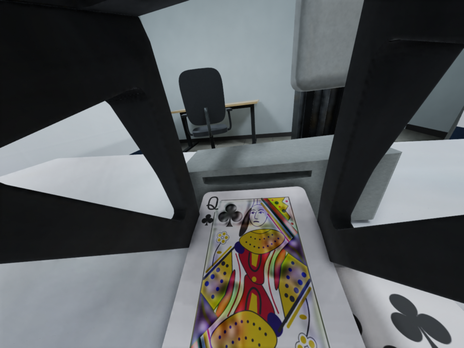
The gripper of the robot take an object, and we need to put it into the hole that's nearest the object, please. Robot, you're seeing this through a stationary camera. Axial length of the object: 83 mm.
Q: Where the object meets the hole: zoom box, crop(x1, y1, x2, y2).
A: crop(30, 68, 310, 348)
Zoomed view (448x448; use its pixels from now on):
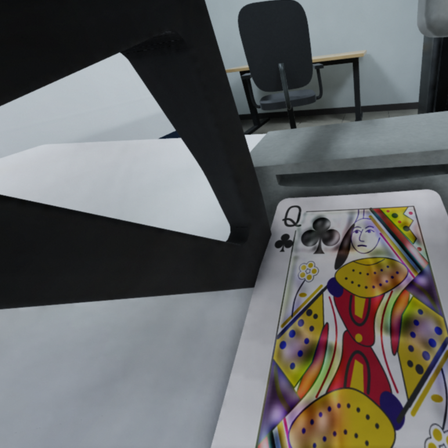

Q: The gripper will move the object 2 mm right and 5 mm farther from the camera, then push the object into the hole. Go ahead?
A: No. That move goes the wrong way. Swing the object's rear end 14° closer to the camera, pivoting on its leading end. Shift the object 2 mm right and 5 mm closer to the camera. Then push it straight in.
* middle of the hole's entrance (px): (359, 177)
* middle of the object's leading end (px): (353, 194)
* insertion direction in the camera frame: [0.09, -0.48, 0.87]
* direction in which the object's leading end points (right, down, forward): [0.07, -0.68, 0.73]
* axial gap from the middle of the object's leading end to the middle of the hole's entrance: 4 mm
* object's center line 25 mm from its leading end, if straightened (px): (356, 250)
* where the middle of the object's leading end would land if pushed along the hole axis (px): (353, 188)
